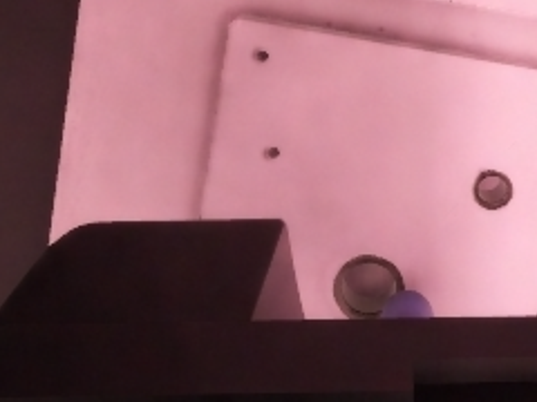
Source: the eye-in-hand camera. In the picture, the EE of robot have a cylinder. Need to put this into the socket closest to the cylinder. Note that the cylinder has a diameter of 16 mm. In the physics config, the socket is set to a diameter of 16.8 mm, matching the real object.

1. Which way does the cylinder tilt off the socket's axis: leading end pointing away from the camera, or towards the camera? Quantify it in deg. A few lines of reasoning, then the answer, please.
If it were straight, the cylinder would be seen about 35° from end-on
It's seen about 14° from end-on
Its back end leans 35 - 14 = 21° towards the camera, so its leading end points away from the camera
Answer: away, 21°
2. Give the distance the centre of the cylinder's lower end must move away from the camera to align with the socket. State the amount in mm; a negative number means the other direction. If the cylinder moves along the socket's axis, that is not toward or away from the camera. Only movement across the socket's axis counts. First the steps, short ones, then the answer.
Leading end at (407, 318), socket at (369, 288)
Gap along the axis ≈ 6.7 mm
Pushed straight in, it lands at (406, 304)
Its miss has a component of 16.5 px away from the camera
Scale that way ≈ 3.05 px/mm
Offset = 16.5 / 3.05 = 5.4 mm
Answer: -5.4
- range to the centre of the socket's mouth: 19.9 cm
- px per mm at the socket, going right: 3.2
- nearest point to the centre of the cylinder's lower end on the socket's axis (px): (368, 302)
